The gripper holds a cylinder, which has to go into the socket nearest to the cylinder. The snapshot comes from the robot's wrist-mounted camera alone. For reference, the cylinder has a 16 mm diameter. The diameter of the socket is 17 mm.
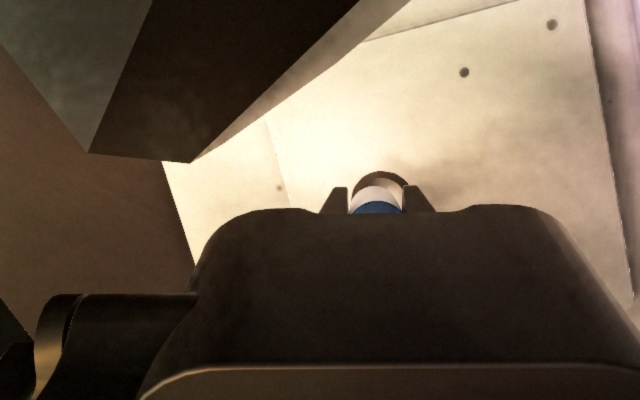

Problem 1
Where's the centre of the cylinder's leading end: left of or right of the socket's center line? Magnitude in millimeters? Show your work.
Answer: Leading end at x=374, y=210, socket at x=381, y=201
Gap along the axis ≈ 15.8 mm
Pushed straight in, it lands at x=378, y=197
Its miss has a component of 4.3 px left
Scale that way ≈ 2.83 px/mm
Offset = 4.3 / 2.83 = 1.5 mm
Answer: 1.5 mm left
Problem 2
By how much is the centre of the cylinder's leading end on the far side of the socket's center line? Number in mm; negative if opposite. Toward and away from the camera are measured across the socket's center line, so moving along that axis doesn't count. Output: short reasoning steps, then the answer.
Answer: Leading end at x=374, y=210, socket at x=381, y=201
Gap along the axis ≈ 15.8 mm
Pushed straight in, it lands at x=378, y=197
Its miss has a component of 2.9 px towards the camera
Scale that way ≈ 2.7 px/mm
Offset = 2.9 / 2.7 = 1.1 mm
Answer: -1.1
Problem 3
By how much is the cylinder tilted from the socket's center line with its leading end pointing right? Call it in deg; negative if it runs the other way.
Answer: -3
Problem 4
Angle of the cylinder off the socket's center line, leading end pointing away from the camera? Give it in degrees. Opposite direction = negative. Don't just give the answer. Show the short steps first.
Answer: If it were straight, the cylinder would be seen about 18° from end-on
It's seen about 7° from end-on
Its back end leans 18 - 7 = 11° towards the camera, so its leading end points away from the camera
Answer: 11
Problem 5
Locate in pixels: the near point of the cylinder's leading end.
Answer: x=381, y=187
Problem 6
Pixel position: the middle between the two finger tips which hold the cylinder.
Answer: x=370, y=199
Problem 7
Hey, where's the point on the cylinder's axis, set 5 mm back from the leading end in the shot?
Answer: x=374, y=211
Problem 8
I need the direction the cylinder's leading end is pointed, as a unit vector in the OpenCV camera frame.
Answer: [0.06, -0.10, 0.99]
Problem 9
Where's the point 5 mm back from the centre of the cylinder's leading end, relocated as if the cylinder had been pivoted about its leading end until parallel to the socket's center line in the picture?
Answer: x=372, y=214
